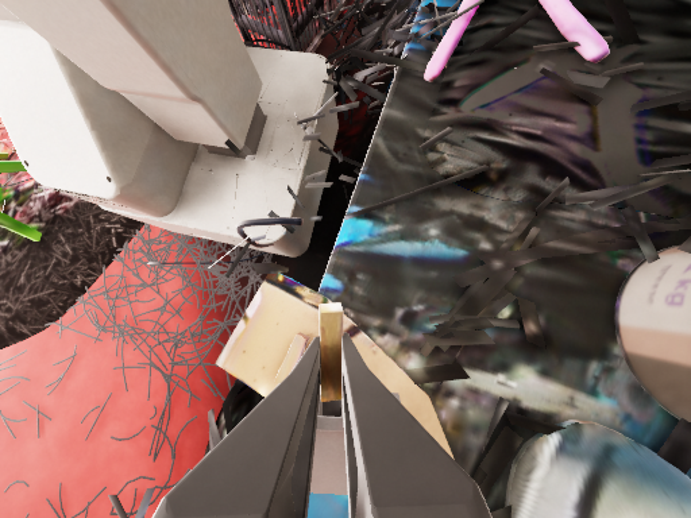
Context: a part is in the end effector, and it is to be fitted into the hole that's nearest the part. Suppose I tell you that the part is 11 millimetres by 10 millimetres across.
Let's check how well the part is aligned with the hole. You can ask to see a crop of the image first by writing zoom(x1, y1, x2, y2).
zoom(240, 310, 380, 450)
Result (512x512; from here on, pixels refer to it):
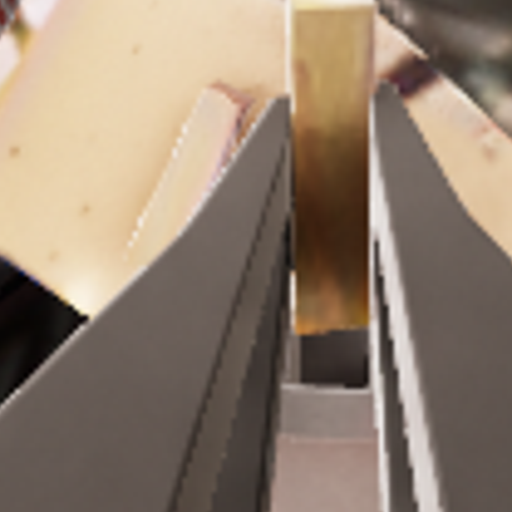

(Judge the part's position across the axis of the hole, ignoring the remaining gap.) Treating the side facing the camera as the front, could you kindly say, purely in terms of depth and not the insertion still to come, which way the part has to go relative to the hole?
Toward the back

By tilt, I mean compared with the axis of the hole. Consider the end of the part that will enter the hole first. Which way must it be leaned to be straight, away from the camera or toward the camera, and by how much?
Away from the camera, 6.3°

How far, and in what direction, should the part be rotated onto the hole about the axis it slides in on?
9.9 degrees clockwise

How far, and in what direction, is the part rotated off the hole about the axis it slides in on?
9.9 degrees counterclockwise

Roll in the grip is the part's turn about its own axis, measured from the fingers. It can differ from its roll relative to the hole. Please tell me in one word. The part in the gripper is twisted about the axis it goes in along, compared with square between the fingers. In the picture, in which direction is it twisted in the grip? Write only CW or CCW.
CCW

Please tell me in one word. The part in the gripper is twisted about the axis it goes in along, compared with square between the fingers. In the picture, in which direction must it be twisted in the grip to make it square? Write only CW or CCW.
CW
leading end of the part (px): (331, 302)
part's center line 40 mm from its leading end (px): (331, 45)
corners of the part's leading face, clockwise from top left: (291, 280), (365, 272), (373, 327), (293, 336)
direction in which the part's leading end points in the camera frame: [-0.01, 0.98, 0.19]
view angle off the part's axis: 46.8°

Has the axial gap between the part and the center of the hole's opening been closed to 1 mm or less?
no
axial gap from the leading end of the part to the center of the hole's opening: 11.2 mm
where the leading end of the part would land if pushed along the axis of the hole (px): (330, 361)
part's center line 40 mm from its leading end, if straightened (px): (335, 64)
